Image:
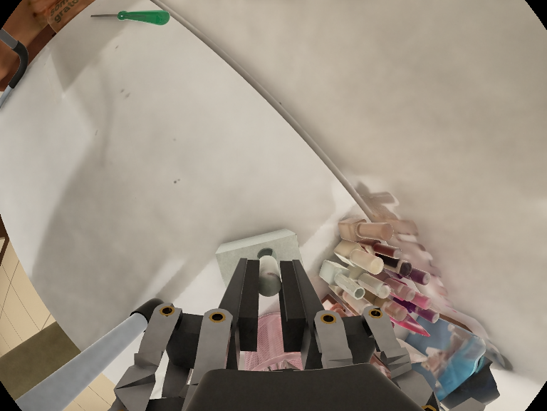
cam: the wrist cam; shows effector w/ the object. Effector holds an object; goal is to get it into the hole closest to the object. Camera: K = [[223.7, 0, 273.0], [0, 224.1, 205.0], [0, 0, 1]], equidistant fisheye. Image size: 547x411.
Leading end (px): (267, 264)
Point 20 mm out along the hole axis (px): (269, 262)
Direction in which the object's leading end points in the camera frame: [-0.06, 0.02, 1.00]
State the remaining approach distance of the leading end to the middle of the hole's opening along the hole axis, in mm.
Can't tell exactly when looking along the axis: probably 7 to 28 mm. A look from the side would help.
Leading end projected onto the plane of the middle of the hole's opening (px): (264, 257)
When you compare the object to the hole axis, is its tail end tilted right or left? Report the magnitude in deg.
Left, 4°
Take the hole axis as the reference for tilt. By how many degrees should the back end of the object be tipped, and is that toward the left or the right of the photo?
4°, toward the right.
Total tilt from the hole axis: 4°
